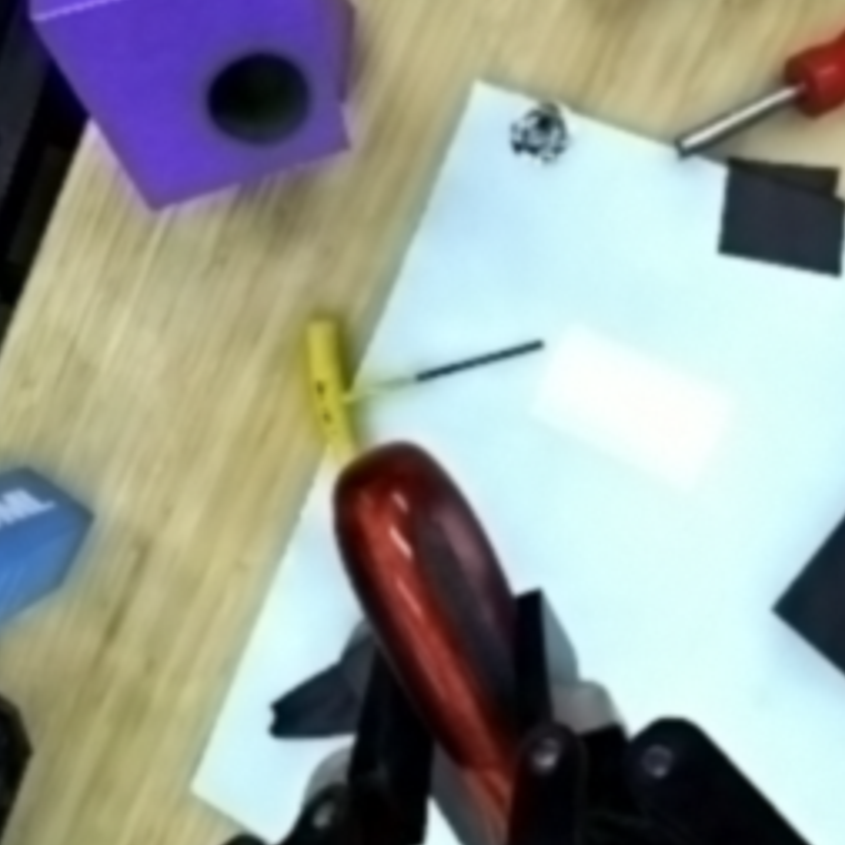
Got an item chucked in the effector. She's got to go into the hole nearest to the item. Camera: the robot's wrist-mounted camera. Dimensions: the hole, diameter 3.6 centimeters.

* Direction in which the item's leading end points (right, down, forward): [-0.42, -0.91, -0.08]
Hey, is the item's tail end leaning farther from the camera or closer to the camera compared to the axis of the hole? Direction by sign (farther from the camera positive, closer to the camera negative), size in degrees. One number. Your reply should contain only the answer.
39
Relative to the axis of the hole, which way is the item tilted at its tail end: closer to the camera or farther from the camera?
Farther
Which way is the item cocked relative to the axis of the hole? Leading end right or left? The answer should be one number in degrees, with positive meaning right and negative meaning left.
-6
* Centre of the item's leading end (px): (369, 453)
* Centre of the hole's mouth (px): (260, 101)
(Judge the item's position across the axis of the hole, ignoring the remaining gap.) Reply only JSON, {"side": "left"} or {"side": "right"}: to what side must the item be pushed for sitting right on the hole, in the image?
{"side": "right"}
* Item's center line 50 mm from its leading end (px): (459, 641)
